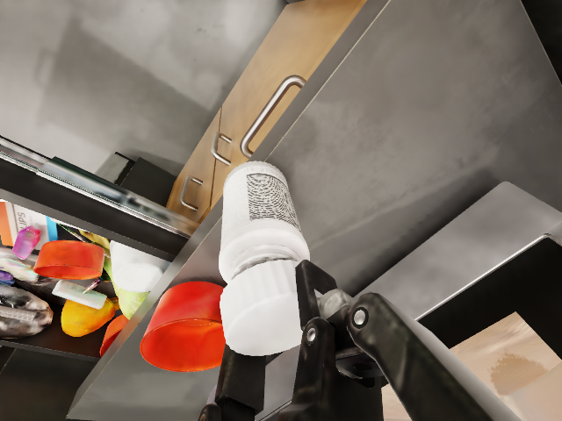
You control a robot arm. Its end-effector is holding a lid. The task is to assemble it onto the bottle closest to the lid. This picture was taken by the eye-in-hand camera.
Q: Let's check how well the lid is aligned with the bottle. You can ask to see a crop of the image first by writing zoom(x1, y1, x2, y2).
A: zoom(180, 220, 320, 360)
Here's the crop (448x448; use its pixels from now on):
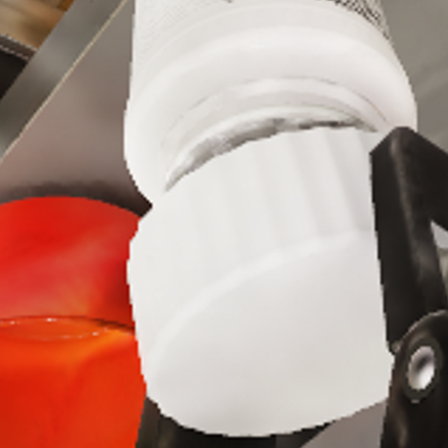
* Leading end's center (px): [288, 237]
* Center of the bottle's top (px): [281, 207]
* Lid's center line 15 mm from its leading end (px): [312, 321]
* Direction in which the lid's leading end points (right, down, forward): [-0.27, -0.59, 0.76]
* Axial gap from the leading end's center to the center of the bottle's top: 6.0 mm
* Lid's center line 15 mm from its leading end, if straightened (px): [300, 321]
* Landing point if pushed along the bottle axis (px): [284, 208]
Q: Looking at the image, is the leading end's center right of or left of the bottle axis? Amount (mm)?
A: Right, 0.6 mm
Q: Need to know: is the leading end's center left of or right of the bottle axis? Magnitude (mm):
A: Right, 0.6 mm
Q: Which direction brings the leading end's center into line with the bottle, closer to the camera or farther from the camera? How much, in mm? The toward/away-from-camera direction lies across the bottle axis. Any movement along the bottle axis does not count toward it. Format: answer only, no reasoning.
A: Closer, 0.4 mm
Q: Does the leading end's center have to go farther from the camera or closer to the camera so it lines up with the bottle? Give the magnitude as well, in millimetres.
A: Closer, 0.4 mm
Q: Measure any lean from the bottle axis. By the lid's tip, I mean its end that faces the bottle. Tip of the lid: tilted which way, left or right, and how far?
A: 7° to the left
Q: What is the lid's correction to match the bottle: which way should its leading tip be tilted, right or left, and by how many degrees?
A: Right, 7 degrees
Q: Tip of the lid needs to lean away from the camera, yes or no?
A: Yes
